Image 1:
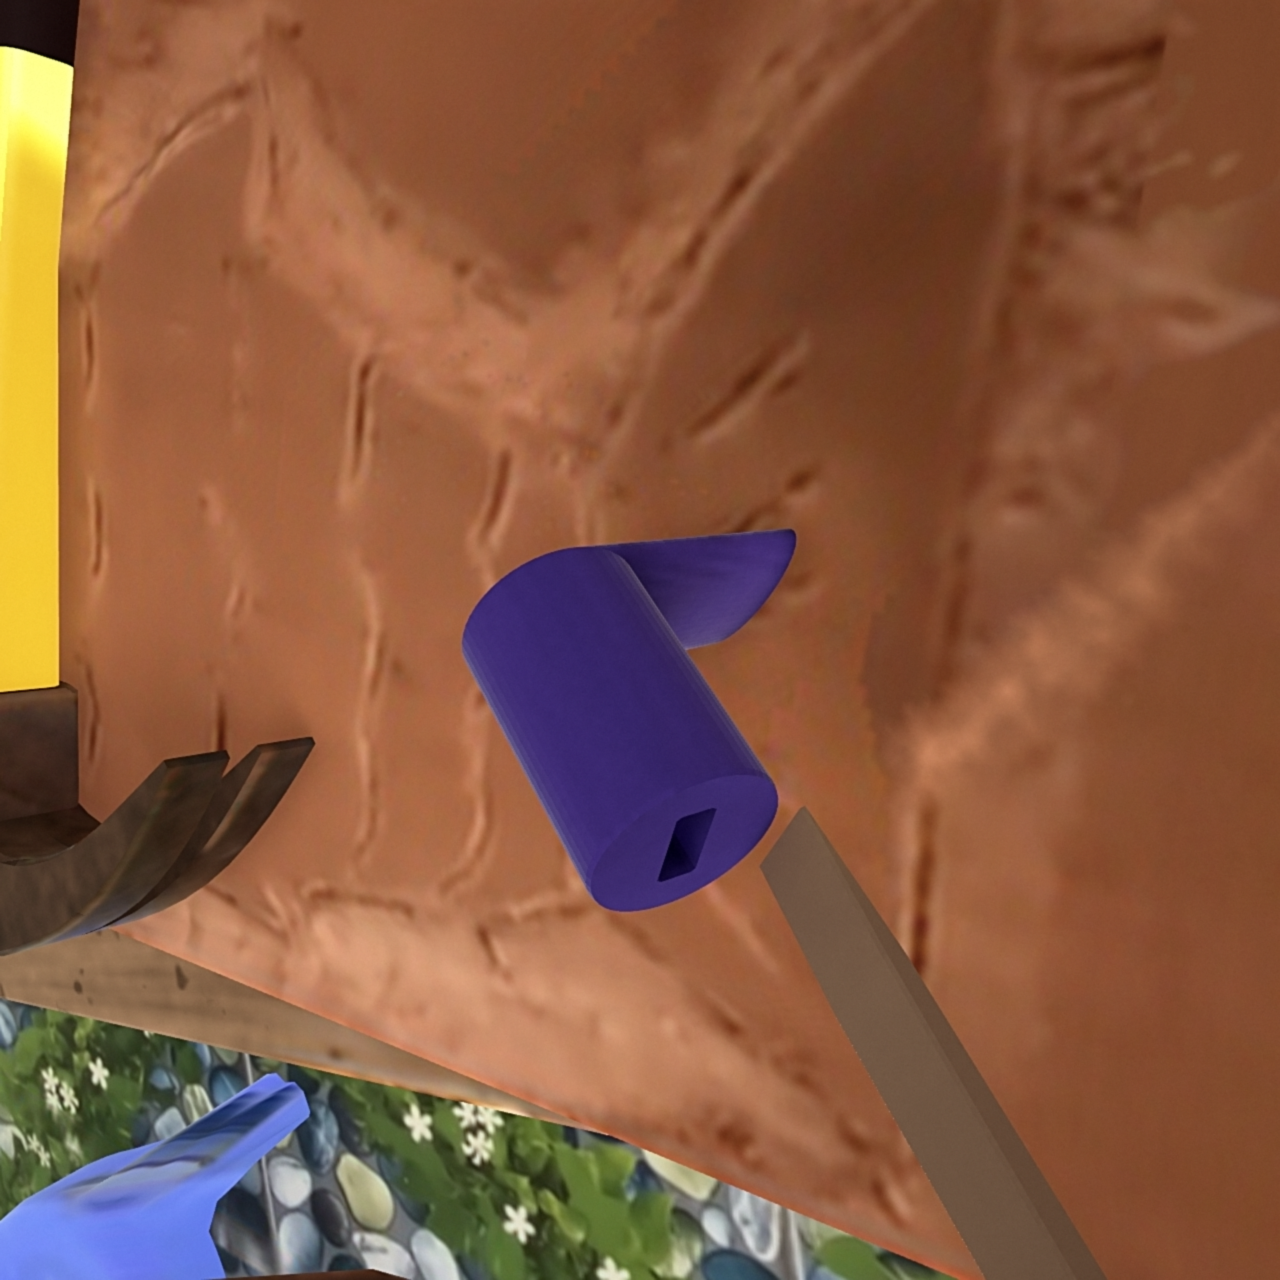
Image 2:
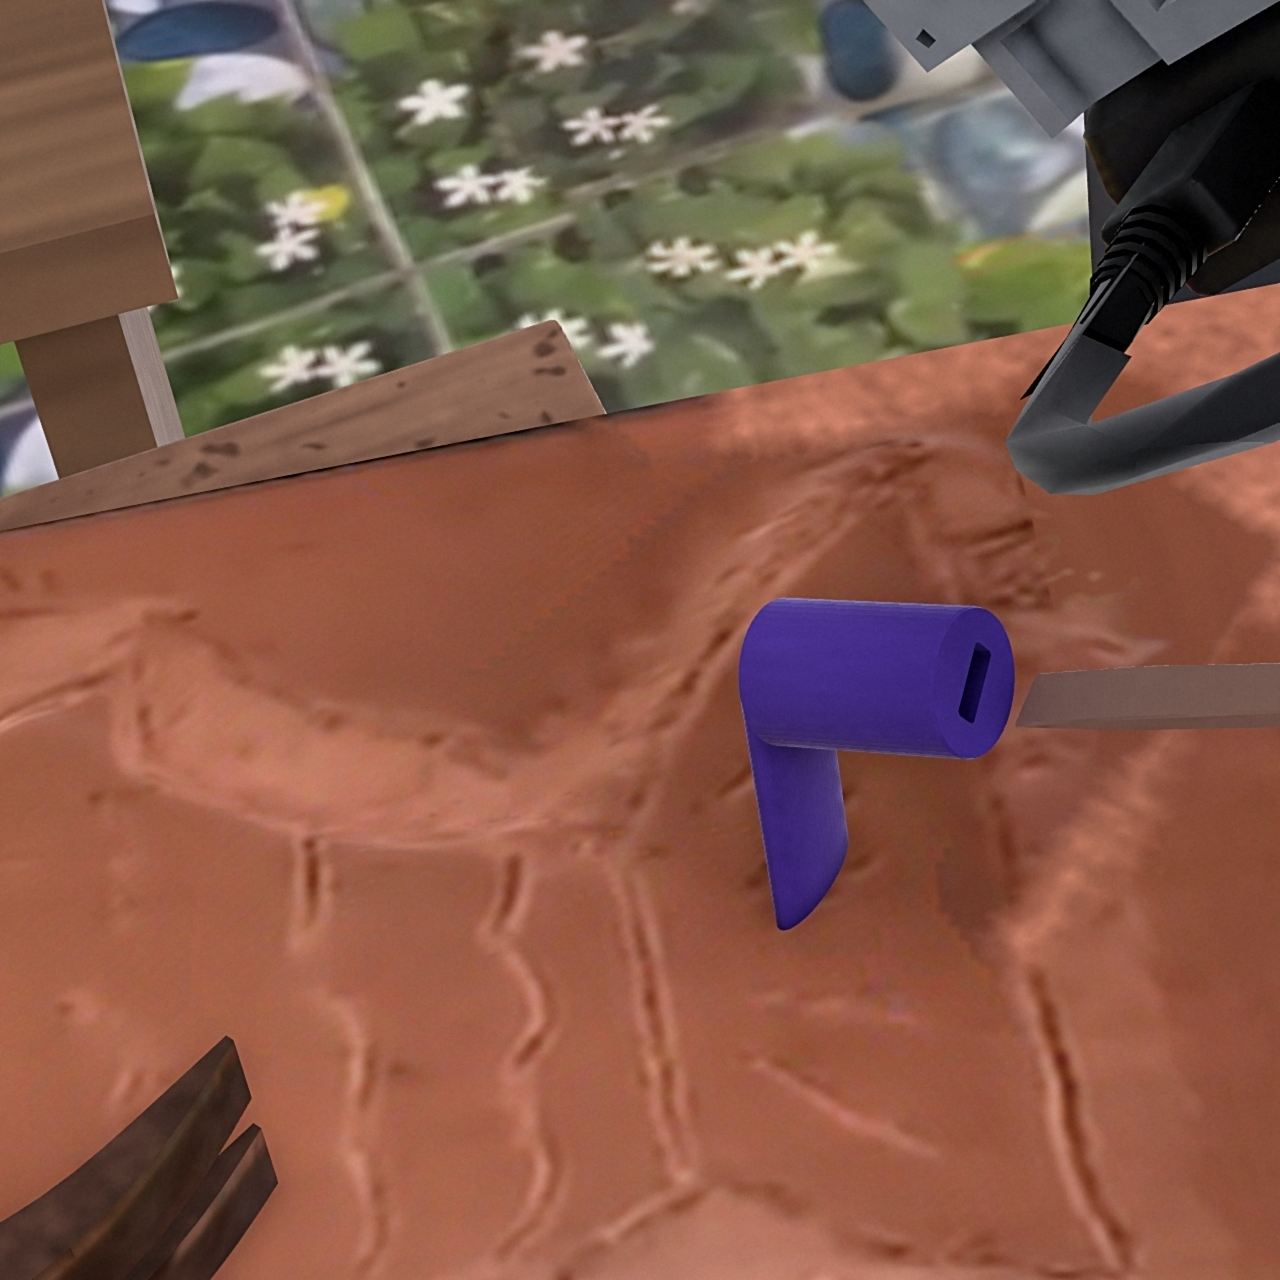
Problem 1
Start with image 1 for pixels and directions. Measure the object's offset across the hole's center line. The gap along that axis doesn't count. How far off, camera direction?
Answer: 3.0 mm too far from the camera.
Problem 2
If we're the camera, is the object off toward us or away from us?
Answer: away from us
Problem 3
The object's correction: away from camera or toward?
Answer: Toward the camera.
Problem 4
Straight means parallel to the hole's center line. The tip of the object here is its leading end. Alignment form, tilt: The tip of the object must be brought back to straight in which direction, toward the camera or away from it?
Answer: The tip must be brought back 4° toward the camera.
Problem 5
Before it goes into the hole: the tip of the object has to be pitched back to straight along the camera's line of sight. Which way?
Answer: Toward the lens
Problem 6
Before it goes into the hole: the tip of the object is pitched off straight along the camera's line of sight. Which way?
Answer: Away from the lens
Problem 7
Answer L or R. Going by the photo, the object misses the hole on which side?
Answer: R
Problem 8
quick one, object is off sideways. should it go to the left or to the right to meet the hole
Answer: to the left
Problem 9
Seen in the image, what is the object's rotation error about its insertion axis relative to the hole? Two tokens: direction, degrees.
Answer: clockwise 17
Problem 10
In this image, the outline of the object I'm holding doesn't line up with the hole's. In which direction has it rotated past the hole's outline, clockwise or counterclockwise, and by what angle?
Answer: Clockwise, 17°.
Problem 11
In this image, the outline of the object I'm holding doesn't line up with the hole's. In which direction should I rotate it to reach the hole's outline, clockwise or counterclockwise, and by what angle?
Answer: Counterclockwise, 17°.
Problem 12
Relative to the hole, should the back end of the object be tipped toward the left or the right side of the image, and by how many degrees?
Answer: Toward the right side, 2 degrees
